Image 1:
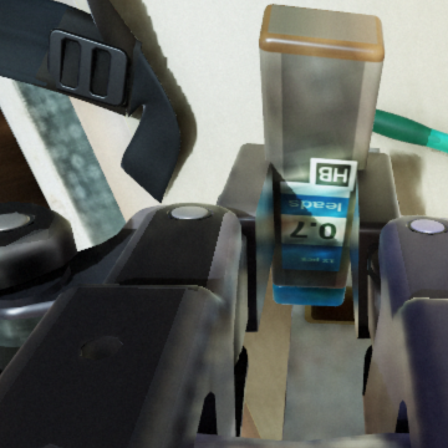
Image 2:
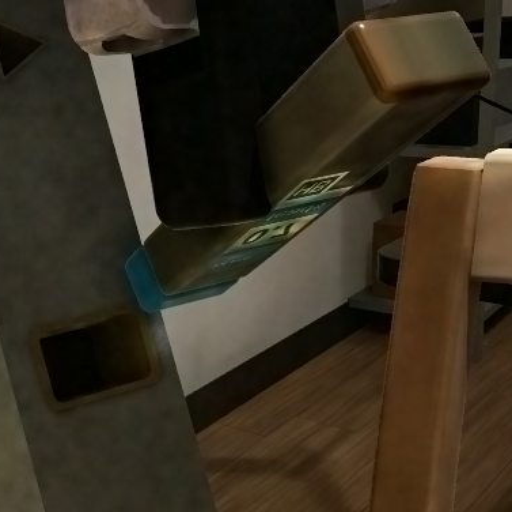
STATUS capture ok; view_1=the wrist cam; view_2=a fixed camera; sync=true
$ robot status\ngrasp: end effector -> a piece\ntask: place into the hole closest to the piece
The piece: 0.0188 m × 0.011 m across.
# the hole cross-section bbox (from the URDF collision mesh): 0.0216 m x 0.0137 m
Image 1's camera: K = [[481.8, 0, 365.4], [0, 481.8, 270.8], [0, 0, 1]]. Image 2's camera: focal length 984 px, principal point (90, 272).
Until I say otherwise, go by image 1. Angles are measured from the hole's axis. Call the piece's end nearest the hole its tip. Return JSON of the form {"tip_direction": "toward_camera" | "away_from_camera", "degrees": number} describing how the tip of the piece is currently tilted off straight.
{"tip_direction": "away_from_camera", "degrees": 12}
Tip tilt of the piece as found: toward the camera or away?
As found, the tip is tilted 12° away from the camera.
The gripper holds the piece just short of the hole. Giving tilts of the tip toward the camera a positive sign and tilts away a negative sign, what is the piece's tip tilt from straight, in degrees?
-12°
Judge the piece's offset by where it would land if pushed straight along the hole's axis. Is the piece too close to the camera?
Yes.
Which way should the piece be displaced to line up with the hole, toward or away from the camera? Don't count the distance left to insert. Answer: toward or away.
away
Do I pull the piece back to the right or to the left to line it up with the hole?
right
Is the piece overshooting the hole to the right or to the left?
left
